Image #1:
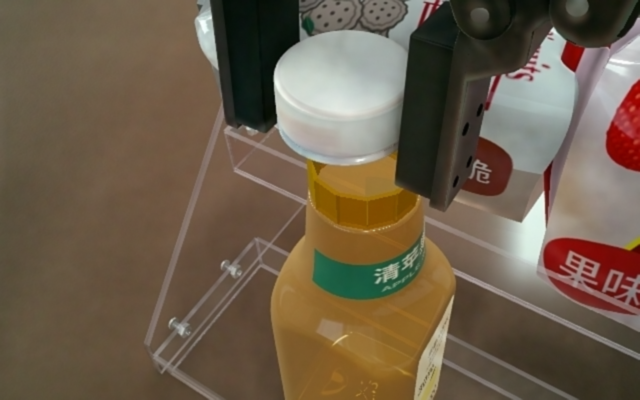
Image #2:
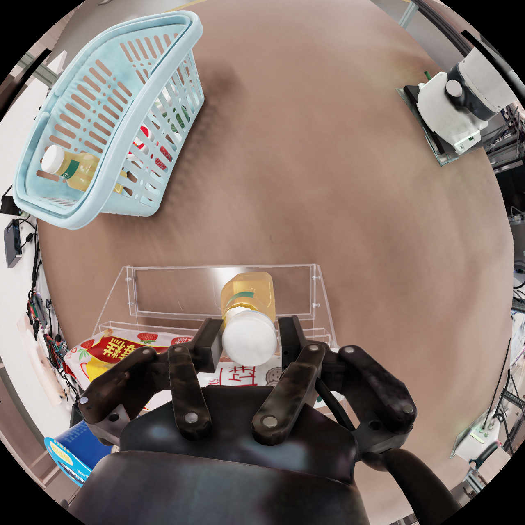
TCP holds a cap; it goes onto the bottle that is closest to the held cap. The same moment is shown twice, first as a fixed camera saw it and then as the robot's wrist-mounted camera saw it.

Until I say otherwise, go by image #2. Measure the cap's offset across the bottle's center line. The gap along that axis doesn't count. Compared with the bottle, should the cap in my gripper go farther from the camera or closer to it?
It should go closer to the camera.

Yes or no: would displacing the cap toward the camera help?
Yes

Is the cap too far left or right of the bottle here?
right
